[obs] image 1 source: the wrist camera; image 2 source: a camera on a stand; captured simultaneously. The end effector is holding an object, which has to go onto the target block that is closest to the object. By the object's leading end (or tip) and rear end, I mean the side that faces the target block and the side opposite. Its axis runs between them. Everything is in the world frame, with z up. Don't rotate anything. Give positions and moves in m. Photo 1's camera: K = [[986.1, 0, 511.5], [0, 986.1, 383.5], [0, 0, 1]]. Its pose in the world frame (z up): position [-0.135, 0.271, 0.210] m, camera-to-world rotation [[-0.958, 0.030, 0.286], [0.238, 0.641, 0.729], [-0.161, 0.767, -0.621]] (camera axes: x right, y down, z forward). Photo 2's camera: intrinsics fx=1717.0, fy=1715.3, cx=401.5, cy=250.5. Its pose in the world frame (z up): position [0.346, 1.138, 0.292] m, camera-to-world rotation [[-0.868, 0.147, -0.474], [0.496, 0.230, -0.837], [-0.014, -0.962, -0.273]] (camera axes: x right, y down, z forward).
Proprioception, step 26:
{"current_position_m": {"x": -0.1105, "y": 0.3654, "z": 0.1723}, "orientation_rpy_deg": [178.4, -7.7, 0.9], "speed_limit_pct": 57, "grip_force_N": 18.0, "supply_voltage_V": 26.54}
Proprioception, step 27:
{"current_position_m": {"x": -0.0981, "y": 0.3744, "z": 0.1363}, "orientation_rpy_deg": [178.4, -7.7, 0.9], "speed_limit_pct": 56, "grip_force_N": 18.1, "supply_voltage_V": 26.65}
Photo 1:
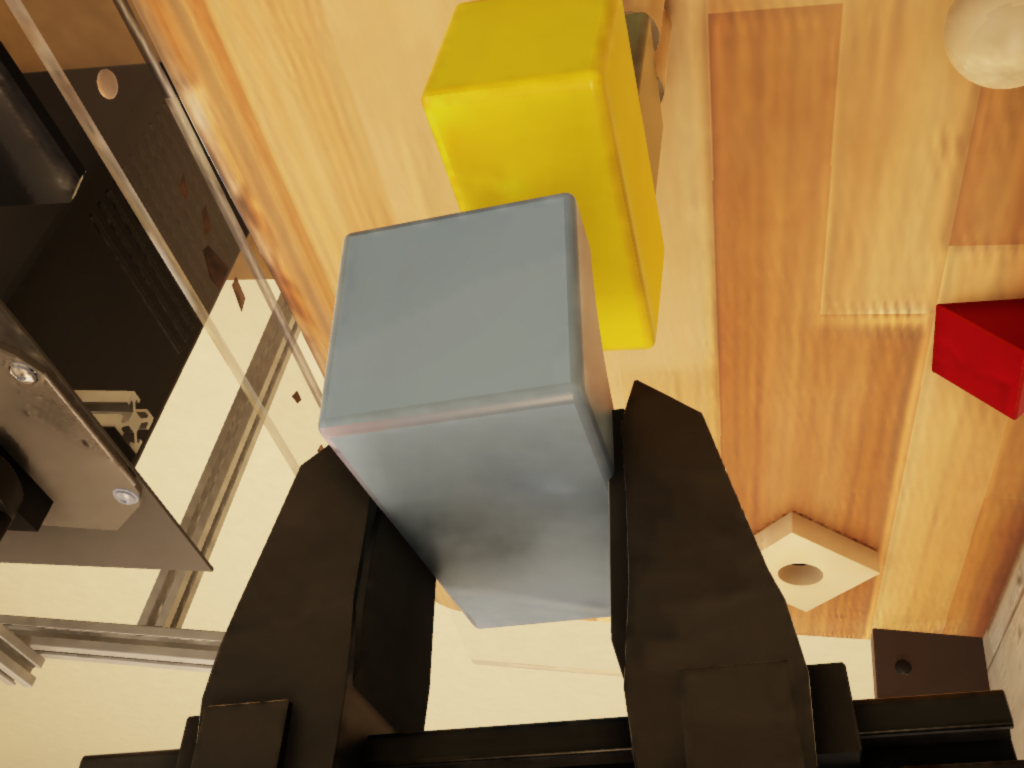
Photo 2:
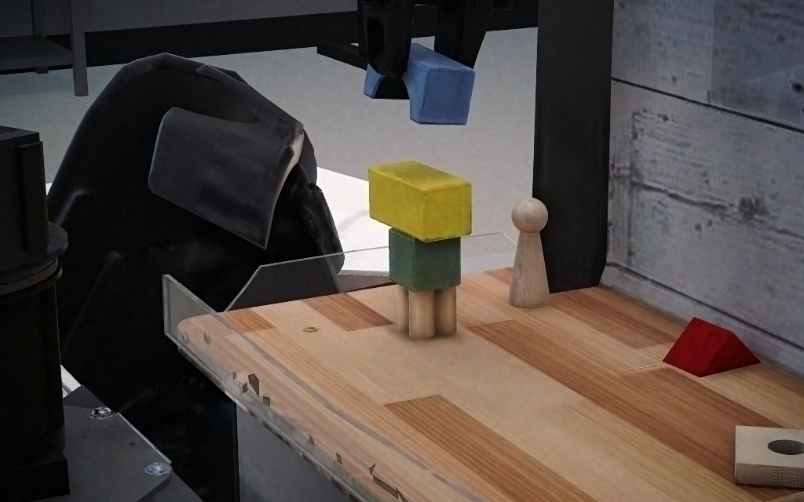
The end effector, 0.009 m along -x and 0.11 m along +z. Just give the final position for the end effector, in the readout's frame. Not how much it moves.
{"x": -0.1071, "y": 0.3744, "z": 0.2463}
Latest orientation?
[178.4, -7.7, 0.9]
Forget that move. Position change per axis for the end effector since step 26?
{"x": 0.0124, "y": 0.0090, "z": -0.0360}
